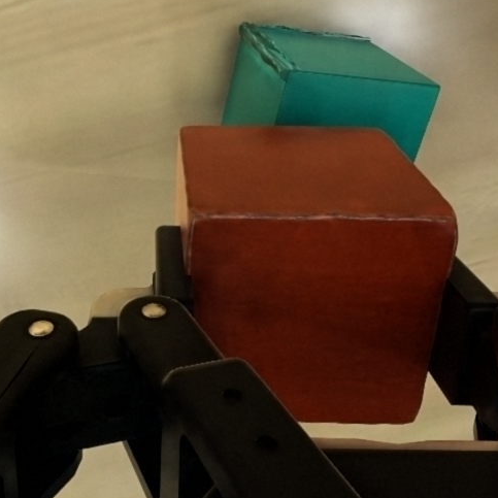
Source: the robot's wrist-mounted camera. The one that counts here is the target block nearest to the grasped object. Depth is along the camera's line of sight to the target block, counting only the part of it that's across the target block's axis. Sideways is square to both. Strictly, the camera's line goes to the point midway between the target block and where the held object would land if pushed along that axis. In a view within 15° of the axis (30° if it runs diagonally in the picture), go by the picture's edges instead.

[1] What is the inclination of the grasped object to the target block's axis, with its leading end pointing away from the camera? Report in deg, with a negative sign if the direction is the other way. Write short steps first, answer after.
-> Leading end at (270, 213)
50 mm back along its center line: (312, 328)
If it were straight, that would be at (349, 335)
The difference has a component of 25.5 px nearer to the camera
At about 3.82 px/mm, that's 25.5 / 3.82 = 6.7 mm
Its back end leans asin(6.7 / 50) = 8° that way, so its leading end points further from the camera
=> 8

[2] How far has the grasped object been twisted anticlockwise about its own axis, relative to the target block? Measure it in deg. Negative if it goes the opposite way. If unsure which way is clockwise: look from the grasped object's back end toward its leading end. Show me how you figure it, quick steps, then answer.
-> Across its leading end, its midline runs from (174, 212) to (366, 214)
Matched to the target block, that would run from (176, 199) to (363, 227)
So it's rolled about 8° anticlockwise
=> 8

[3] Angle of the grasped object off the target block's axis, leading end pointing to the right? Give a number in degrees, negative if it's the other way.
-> 5
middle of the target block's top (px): (342, 152)
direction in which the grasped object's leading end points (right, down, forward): [0.04, -0.39, 0.92]
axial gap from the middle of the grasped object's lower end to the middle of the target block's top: 12.8 mm
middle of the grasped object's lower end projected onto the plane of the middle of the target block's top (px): (255, 191)
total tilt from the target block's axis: 9 degrees
